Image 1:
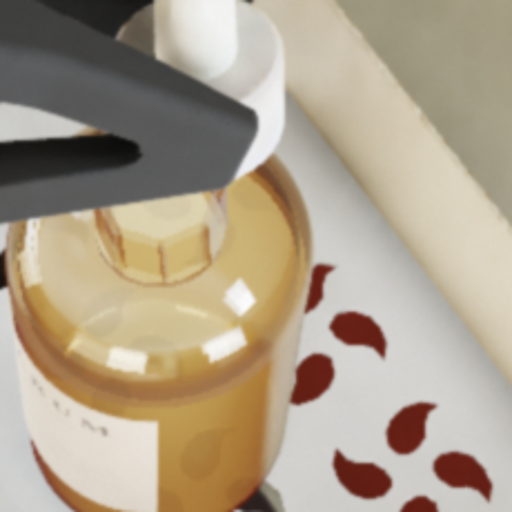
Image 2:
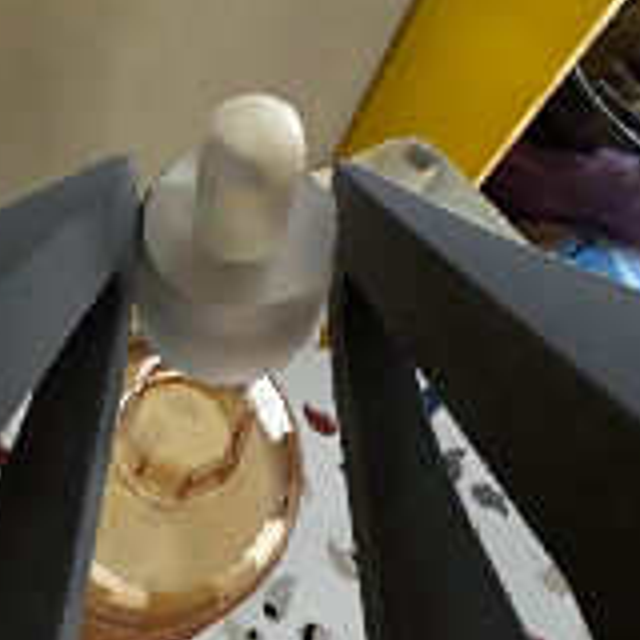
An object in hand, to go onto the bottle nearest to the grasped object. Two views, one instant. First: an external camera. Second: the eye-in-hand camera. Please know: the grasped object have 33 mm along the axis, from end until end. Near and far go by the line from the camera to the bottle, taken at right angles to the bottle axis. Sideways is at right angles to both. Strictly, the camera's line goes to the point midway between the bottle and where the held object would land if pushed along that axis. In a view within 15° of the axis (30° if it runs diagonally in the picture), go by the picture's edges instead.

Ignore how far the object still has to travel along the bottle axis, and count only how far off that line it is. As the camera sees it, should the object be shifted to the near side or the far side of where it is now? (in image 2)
the near side
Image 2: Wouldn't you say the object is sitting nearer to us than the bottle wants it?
No
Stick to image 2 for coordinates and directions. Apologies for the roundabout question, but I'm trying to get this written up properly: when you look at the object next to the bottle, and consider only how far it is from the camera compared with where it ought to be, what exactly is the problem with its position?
It's too far from the camera
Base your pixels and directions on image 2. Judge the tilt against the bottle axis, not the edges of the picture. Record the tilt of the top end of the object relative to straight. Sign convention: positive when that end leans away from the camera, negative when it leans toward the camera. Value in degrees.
-6.7°
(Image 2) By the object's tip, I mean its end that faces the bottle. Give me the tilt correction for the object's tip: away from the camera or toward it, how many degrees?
Toward the camera, 6.7°
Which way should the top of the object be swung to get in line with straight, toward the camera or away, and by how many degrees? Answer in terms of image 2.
Away from the camera, 6.7°
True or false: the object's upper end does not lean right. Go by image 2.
true
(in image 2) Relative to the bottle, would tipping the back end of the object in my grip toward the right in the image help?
Yes
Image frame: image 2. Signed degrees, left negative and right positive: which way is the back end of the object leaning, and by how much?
-9.4°
